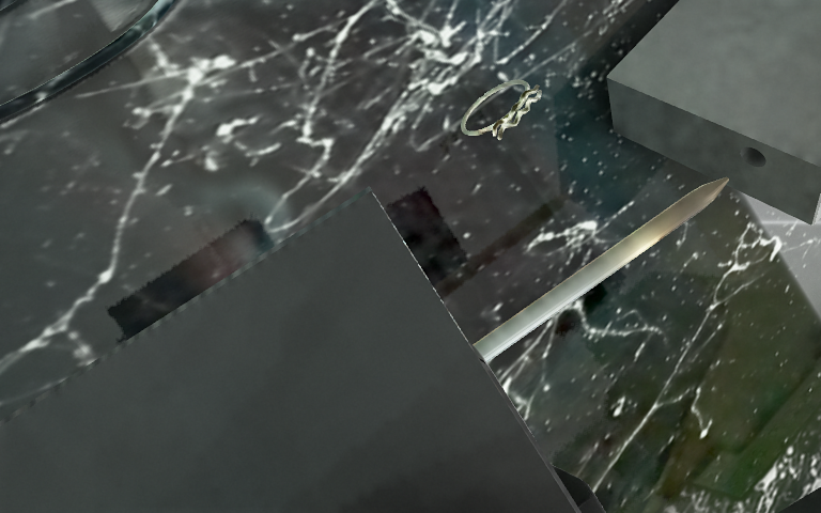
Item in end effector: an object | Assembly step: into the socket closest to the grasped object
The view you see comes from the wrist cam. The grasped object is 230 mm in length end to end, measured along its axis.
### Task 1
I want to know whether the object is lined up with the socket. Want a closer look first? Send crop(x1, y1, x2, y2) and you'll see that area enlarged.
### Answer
crop(640, 120, 800, 280)
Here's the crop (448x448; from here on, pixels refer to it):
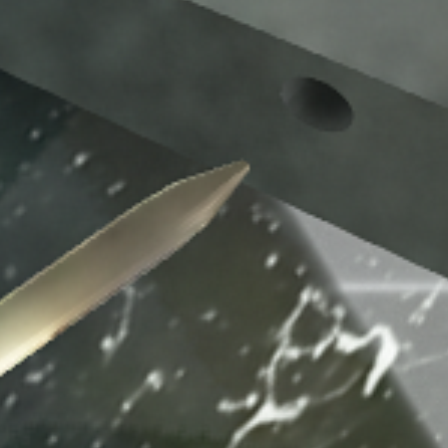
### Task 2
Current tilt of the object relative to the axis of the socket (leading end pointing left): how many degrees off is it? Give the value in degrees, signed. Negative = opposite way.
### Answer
-12
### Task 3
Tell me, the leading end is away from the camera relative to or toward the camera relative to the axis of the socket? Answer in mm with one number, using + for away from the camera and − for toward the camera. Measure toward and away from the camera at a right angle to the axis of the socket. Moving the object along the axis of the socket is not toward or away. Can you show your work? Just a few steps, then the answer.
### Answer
Leading end at (245, 165), socket at (316, 104)
Gap along the axis ≈ 5.3 mm
Pushed straight in, it lands at (283, 122)
Its miss has a component of 34.1 px away from the camera
Scale that way ≈ 6.96 px/mm
Offset = 34.1 / 6.96 = 4.9 mm
Answer: 4.9
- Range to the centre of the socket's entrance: 17.6 cm
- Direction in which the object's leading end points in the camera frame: [0.82, -0.55, 0.14]
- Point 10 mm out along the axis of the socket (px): (242, 188)
